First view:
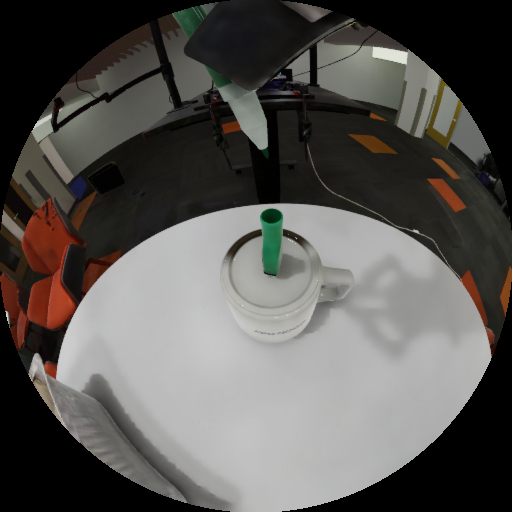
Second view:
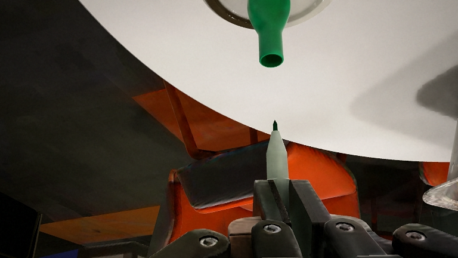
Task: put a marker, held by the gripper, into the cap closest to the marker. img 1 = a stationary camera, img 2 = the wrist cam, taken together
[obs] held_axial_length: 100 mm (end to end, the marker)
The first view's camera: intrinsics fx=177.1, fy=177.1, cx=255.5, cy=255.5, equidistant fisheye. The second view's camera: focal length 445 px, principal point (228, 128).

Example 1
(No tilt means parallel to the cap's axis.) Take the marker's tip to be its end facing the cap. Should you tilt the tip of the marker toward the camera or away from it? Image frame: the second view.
away

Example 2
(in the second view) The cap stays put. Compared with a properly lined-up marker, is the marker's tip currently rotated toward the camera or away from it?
The tip is rotated 14° toward the camera.
